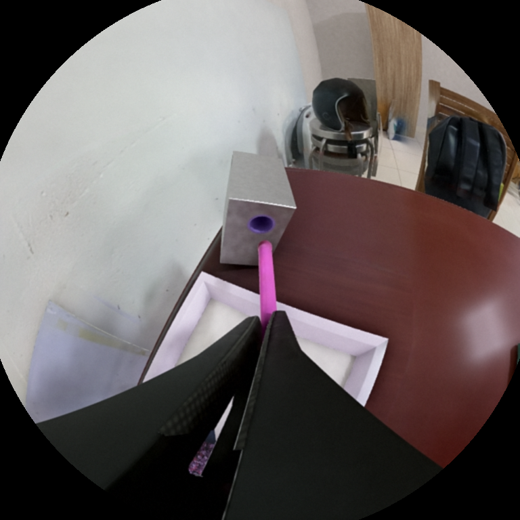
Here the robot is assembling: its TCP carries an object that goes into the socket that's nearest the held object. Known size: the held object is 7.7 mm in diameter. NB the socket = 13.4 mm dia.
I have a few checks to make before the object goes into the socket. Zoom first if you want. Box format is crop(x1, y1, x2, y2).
crop(220, 200, 320, 300)
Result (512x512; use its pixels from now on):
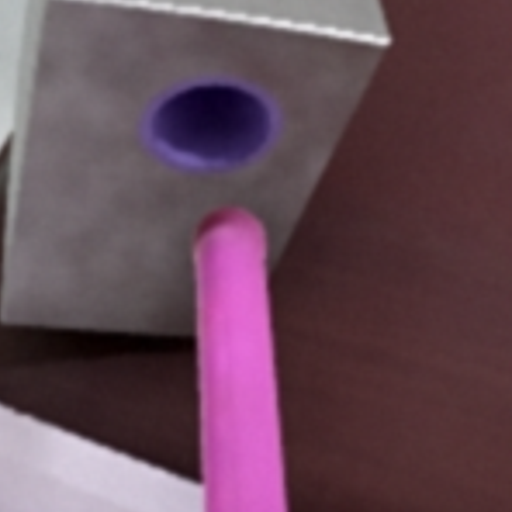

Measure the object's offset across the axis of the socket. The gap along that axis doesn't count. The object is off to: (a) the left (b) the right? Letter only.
b

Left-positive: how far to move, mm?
0.8 mm

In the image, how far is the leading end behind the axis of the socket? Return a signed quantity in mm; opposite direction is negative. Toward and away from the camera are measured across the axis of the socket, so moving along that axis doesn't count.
5.1

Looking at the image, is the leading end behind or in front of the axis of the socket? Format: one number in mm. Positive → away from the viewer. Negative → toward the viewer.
5.1

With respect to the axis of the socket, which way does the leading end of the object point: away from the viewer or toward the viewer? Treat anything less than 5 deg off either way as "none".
Away

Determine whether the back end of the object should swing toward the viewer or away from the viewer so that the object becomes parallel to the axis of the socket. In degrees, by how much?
Away, 8 deg

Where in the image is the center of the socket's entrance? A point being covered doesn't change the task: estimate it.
(211, 127)

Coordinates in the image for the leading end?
(227, 226)

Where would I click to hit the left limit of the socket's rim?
(150, 133)

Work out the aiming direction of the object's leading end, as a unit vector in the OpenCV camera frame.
[-0.03, -0.77, 0.64]

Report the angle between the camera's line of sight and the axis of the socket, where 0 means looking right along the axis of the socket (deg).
47 deg

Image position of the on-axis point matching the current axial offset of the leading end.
(217, 198)

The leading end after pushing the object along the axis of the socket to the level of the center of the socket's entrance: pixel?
(221, 156)
